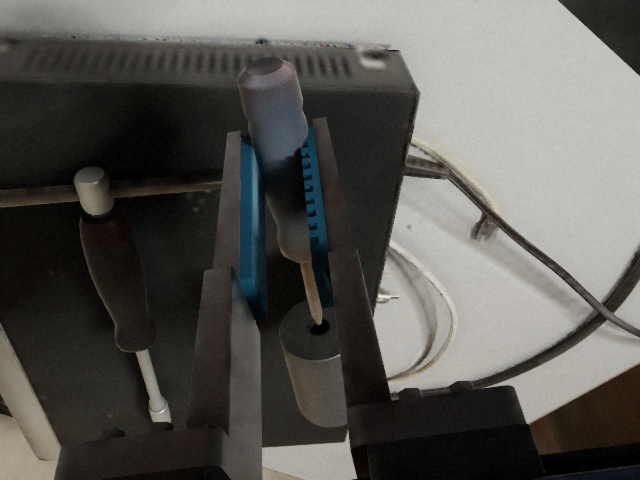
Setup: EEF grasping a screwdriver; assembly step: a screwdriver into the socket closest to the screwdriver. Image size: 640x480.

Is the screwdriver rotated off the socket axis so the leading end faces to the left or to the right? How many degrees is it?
1° right
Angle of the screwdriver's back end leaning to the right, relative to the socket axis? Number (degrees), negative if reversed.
-1
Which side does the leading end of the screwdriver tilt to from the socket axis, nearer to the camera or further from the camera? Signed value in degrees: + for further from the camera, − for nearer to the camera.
1
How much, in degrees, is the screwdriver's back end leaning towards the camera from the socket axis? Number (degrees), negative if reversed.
1
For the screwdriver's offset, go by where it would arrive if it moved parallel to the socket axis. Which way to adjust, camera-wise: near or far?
Far.
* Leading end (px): [319, 323]
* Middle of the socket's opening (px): [318, 326]
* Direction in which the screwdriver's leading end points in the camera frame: [0.13, 0.71, 0.69]
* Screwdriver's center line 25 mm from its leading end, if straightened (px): [310, 275]
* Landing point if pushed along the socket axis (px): [320, 331]
